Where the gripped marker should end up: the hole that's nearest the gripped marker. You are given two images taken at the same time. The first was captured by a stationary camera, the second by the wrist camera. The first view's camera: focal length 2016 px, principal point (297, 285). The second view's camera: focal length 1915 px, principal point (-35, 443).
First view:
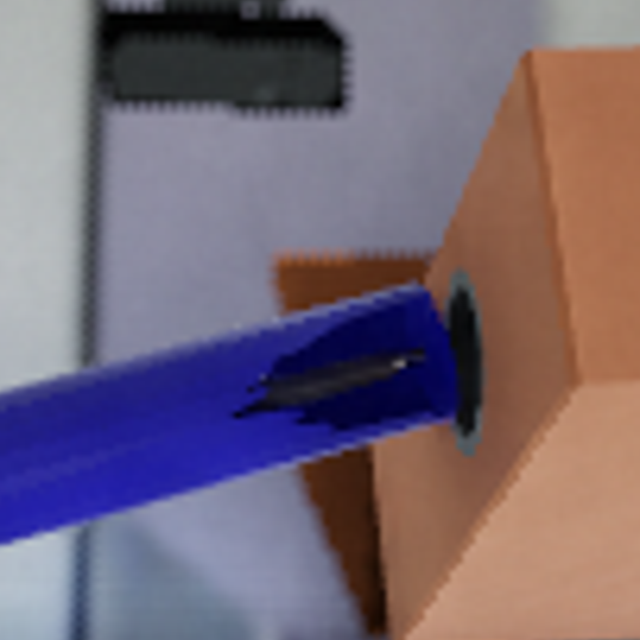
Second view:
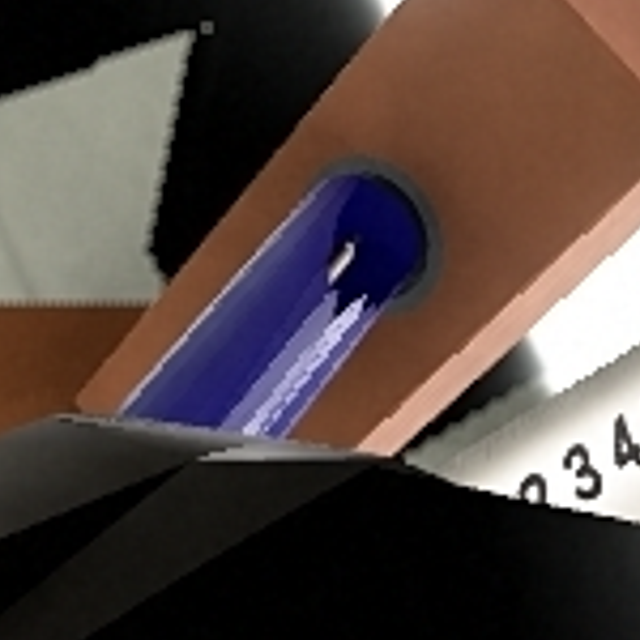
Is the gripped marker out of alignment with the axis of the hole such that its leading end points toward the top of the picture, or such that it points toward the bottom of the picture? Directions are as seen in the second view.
up
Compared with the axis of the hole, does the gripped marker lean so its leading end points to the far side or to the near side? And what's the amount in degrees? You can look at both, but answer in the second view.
5 degrees to the far side
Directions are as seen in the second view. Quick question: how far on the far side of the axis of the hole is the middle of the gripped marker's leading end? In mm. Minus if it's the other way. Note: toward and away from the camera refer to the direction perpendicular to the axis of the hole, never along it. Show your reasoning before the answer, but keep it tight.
The second view: leading end at (360, 232), hole at (369, 236)
The first view: leading end at (431, 351), hole at (463, 362)
Let g be the gap along the axis, d the offset away from the second view's camera, and s the offset downward in the second view
s ≈ -0.7 mm
In the second view it looks 0.4 mm out along the axis: 0.63 g + 0.77 d = 0.4
In the first view it looks 2.2 mm out along the axis: 0.98 g + 0.21 d - 0.02 s = 2.2
Solving: g = 2.6 mm, d = -1.6 mm
So: -1.6
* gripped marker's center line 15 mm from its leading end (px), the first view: (230, 406)
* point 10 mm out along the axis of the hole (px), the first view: (325, 367)
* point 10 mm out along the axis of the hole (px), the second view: (295, 277)
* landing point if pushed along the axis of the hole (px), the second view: (379, 222)
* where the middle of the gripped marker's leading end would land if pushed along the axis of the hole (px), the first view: (467, 350)
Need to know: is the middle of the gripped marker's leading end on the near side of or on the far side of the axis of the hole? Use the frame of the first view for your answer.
near side
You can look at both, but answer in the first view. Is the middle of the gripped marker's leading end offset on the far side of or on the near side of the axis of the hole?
near side
